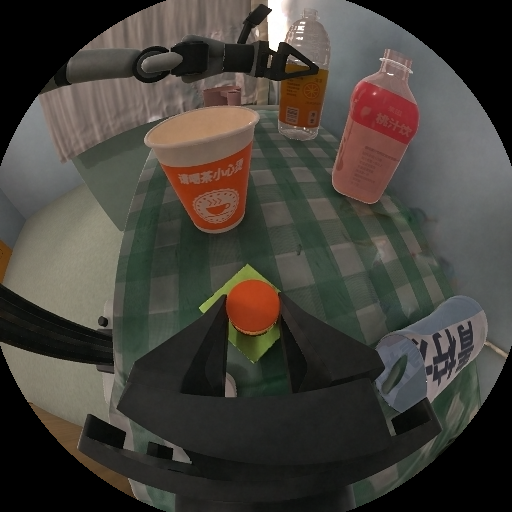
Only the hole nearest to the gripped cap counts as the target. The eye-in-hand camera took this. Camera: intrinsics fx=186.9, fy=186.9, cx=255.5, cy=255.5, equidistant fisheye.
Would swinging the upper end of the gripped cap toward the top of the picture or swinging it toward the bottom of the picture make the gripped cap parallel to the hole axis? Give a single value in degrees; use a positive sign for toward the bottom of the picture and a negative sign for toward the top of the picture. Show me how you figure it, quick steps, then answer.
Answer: Leading end at [253, 310]
10 mm back along its center line: [253, 306]
If it were straight, that would be at [253, 306]
The difference has a component of 0.8 px toward the bottom of the picture
At about 1.57 px/mm, that's 0.8 / 1.57 = 0.5 mm
Its upper end leans asin(0.5 / 10) = 3° that way, so its leading end points toward the top of the picture
So: -3

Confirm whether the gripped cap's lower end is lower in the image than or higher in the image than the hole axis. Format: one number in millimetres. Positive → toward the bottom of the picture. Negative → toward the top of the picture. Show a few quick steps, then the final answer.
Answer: Leading end at [253, 310], hole at [253, 312]
Gap along the axis ≈ 8.1 mm
Pushed straight in, it lands at [253, 312]
Its miss has a component of 0.6 px toward the bottom of the picture
Scale that way ≈ 1.37 px/mm
Offset = 0.6 / 1.37 = 0.4 mm
So: 0.4
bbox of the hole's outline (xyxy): [228, 289, 277, 336]
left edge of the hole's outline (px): [228, 311]
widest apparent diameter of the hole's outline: 49 px
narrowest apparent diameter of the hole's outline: 47 px
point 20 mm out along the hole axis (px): [253, 304]
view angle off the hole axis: 14°
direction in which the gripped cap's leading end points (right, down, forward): [-0.01, 0.47, 0.88]
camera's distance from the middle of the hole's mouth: 13.3 cm
